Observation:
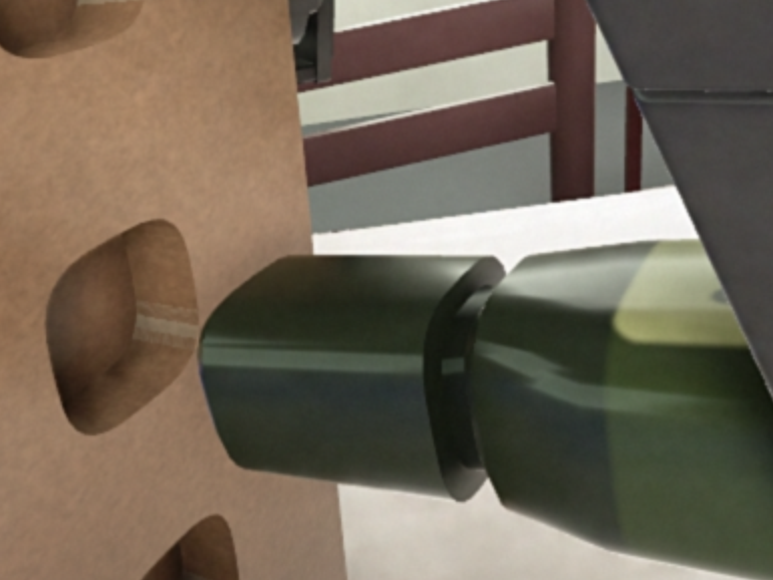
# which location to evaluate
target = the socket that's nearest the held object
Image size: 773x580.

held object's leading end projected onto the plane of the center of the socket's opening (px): (137, 332)
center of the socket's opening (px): (130, 324)

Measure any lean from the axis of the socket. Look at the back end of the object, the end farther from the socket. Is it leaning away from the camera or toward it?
Toward it
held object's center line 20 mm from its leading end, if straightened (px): (434, 391)
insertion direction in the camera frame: [-0.81, -0.10, 0.57]

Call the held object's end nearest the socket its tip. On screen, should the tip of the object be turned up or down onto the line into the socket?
up
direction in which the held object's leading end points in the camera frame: [-0.78, 0.01, 0.63]

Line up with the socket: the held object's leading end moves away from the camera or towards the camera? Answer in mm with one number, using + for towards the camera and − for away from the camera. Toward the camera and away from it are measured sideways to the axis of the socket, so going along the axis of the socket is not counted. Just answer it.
2
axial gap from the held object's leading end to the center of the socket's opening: 18 mm
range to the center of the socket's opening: 10.7 cm
